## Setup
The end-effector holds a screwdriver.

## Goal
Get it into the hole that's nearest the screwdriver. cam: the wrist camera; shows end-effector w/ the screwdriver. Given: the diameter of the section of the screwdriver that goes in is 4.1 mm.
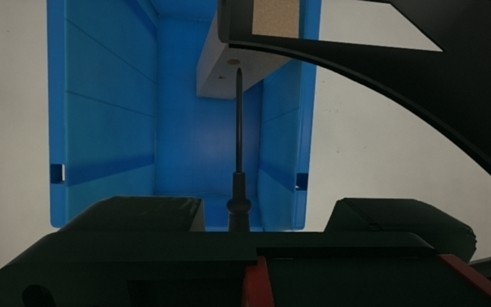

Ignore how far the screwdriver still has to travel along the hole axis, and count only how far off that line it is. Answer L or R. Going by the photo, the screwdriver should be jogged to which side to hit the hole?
L
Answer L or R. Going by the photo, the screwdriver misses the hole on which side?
R
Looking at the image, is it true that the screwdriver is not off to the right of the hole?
No
